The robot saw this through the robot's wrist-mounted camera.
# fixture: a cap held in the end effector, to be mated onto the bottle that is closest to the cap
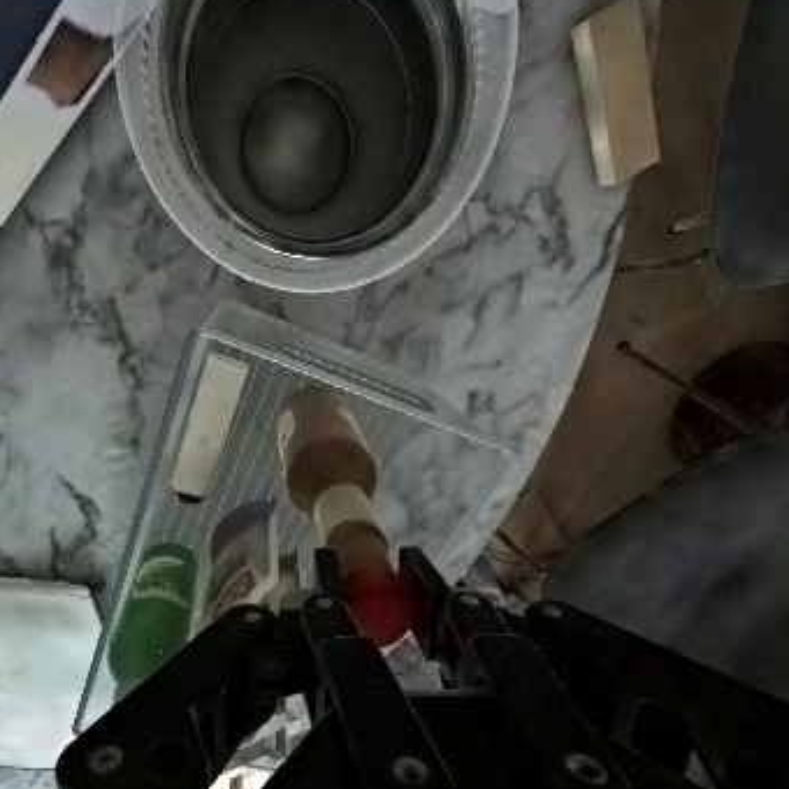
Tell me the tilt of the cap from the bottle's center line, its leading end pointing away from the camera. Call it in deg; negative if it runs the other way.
2
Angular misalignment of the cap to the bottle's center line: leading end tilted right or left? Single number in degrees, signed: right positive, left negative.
2
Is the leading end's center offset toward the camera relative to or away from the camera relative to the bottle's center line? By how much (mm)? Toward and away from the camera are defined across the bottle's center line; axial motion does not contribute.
6.8 mm toward
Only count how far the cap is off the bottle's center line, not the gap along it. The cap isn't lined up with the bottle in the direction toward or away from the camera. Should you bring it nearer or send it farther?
Farther
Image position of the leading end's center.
(368, 595)
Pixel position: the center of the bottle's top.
(366, 582)
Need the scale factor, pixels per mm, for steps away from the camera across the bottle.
2.1
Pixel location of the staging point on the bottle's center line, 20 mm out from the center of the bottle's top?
(377, 621)
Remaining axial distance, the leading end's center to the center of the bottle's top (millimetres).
14.5 mm
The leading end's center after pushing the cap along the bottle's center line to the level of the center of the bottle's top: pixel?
(360, 569)
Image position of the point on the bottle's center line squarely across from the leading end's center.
(374, 609)
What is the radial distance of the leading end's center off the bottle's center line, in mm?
6.8
